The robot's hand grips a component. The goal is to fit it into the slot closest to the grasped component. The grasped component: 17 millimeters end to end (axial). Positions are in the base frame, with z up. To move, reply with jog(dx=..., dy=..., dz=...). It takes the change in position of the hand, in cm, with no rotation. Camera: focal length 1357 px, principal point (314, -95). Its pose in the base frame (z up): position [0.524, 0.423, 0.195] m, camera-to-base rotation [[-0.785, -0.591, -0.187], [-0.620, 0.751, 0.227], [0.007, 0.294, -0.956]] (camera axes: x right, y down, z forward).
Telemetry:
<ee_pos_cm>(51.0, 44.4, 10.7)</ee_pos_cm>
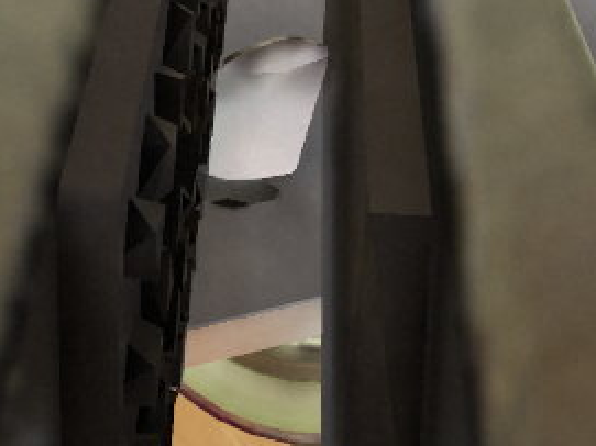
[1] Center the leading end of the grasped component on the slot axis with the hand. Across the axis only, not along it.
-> jog(dx=0.1, dy=-0.5, dz=-0.4)
